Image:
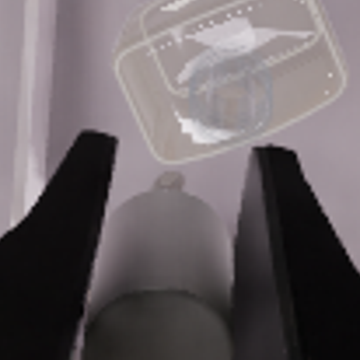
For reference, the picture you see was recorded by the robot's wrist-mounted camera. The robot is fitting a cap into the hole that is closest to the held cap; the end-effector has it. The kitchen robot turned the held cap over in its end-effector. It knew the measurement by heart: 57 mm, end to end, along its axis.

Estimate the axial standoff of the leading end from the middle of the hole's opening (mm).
5 mm

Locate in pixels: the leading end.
(168, 177)

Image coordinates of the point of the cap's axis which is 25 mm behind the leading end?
(164, 245)

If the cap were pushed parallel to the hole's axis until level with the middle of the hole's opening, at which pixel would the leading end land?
(169, 166)

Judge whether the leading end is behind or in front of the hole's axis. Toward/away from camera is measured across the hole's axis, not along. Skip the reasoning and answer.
behind

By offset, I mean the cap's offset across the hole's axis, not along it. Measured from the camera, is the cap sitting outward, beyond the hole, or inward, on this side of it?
Outward

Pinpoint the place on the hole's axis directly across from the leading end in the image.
(230, 119)

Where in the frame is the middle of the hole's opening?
(230, 109)

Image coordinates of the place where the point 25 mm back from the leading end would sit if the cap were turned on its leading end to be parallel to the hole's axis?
(161, 247)
